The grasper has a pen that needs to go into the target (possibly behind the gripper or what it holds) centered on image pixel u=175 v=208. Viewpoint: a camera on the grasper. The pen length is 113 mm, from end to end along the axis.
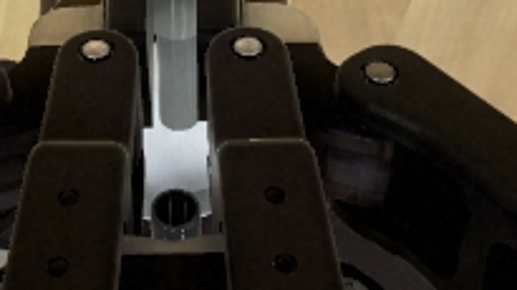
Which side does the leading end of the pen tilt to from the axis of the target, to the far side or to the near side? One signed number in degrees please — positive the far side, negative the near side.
0.0

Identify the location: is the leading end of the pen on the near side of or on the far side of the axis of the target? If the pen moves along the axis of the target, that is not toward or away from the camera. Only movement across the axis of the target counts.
Near side

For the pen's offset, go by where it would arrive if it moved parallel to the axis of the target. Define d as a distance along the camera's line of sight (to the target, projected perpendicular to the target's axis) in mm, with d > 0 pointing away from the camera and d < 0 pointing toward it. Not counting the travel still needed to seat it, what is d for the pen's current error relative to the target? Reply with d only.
-4.3

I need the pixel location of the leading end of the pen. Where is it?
(179, 115)

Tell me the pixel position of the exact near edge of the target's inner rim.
(175, 226)

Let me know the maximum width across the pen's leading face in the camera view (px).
41 px

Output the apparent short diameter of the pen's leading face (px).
30 px

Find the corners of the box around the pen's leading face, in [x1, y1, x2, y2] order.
[159, 100, 199, 130]

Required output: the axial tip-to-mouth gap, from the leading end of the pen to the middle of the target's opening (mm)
35.2 mm

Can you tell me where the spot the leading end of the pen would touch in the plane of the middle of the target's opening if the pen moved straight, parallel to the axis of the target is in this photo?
(183, 222)

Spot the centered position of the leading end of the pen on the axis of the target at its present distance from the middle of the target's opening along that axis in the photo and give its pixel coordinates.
(170, 101)

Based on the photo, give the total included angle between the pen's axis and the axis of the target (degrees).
0.6°
